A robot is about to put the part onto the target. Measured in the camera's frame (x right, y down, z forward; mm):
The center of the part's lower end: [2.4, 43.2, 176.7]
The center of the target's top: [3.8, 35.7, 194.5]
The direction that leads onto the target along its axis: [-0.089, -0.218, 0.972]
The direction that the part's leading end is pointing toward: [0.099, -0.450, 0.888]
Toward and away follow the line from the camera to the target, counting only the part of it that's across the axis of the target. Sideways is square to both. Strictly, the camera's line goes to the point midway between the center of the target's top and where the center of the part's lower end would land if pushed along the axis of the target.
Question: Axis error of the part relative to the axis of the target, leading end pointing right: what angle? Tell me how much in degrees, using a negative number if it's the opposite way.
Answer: 14

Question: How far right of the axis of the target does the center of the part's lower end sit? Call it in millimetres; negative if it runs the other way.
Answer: -4

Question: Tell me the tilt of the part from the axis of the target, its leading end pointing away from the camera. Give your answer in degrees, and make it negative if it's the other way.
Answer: -12

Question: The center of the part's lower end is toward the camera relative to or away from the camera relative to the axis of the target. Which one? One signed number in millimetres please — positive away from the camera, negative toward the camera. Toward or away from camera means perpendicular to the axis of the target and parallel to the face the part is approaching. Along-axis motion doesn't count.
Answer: 3
